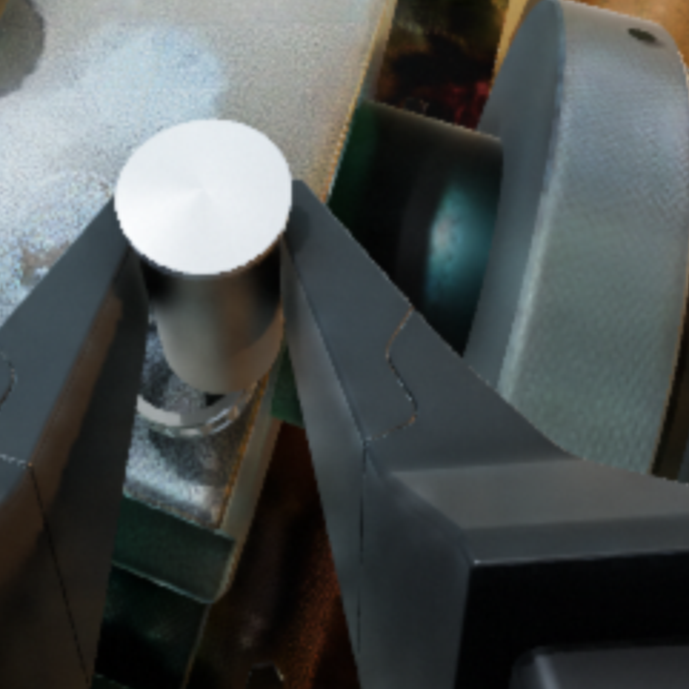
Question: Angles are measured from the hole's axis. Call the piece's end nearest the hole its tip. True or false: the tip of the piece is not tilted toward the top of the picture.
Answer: True

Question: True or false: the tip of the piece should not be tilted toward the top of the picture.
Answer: False

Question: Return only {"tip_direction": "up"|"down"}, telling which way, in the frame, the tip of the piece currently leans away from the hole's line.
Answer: {"tip_direction": "down"}

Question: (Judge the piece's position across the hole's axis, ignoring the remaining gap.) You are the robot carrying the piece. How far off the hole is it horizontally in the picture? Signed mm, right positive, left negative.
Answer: +6.3 mm

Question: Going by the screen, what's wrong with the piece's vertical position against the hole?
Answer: It's high

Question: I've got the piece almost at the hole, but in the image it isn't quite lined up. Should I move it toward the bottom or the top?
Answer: bottom
